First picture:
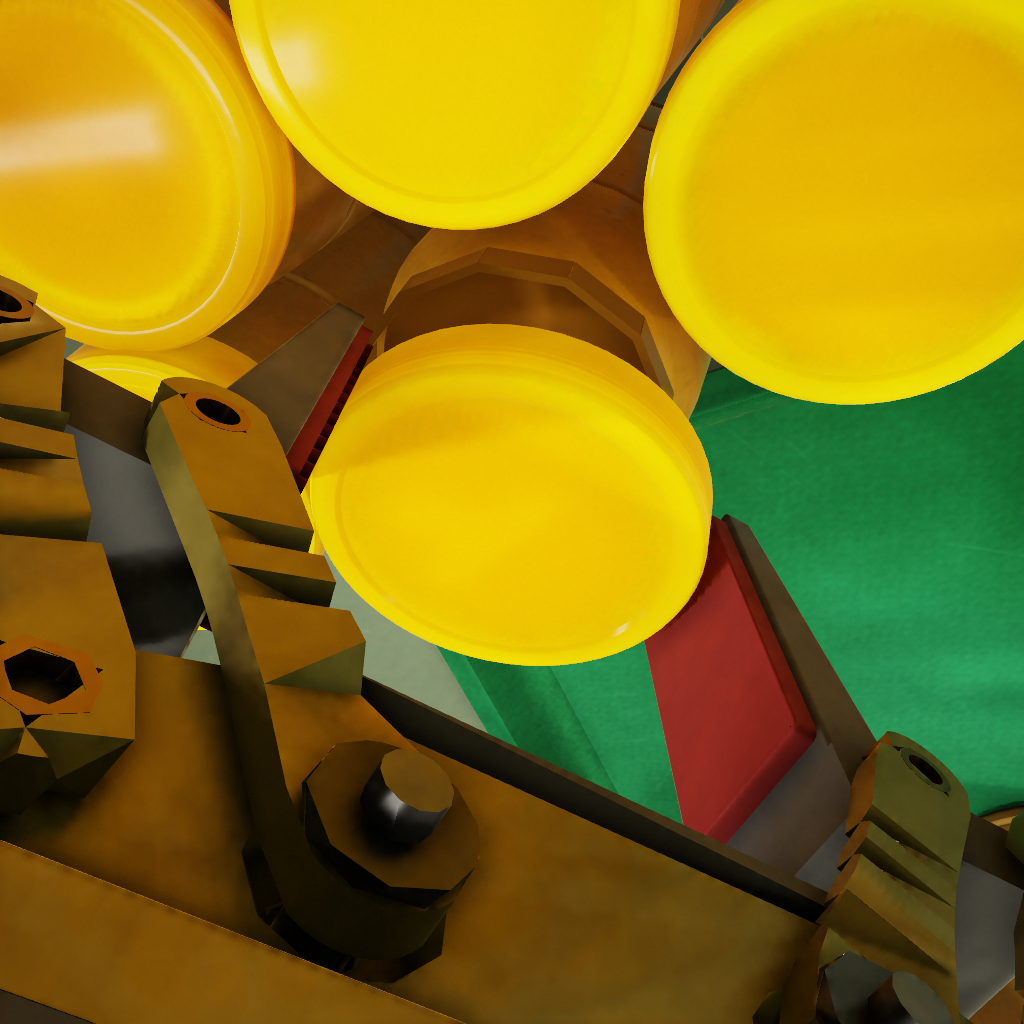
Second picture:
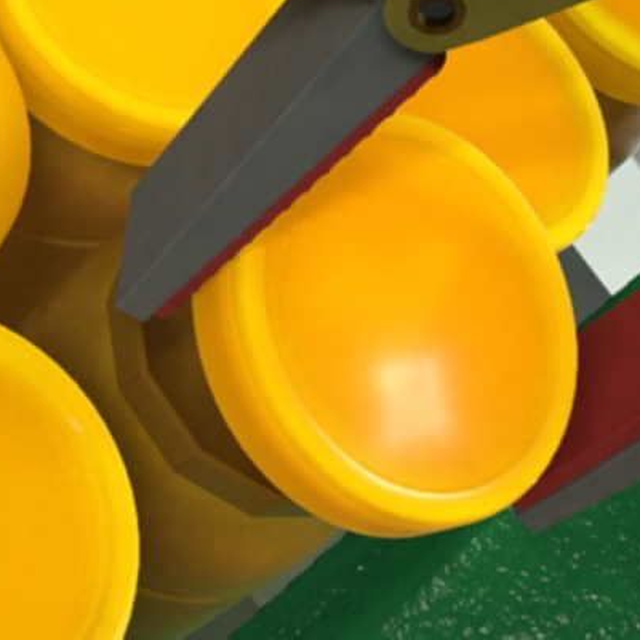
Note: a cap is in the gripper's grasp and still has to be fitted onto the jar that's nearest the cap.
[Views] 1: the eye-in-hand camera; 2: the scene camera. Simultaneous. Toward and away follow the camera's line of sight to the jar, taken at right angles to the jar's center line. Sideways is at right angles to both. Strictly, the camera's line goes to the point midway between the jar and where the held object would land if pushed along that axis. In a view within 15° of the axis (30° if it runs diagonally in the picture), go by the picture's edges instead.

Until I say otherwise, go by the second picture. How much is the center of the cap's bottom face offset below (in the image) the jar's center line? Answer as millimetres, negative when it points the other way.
+5.7
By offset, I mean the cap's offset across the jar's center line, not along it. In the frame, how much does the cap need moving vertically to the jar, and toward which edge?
5.7 mm, toward the top edge
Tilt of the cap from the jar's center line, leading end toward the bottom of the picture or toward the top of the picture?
up
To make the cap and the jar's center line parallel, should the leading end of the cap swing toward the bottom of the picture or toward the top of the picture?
down
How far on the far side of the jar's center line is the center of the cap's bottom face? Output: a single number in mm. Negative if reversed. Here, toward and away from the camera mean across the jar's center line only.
+2.3
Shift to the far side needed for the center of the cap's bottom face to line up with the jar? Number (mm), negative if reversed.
-2.3
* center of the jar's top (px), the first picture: (505, 420)
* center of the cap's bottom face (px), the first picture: (514, 492)
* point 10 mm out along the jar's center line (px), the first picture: (492, 451)
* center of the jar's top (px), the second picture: (286, 333)
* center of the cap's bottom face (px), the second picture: (371, 324)
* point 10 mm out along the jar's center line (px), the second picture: (322, 308)
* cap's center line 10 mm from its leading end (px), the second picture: (416, 308)
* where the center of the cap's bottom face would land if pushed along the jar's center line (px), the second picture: (319, 358)
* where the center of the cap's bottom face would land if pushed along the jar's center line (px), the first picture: (532, 446)
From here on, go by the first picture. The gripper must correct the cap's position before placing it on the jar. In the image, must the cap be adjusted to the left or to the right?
To the left
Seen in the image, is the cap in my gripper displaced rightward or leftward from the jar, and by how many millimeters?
Rightward, 5.6 mm
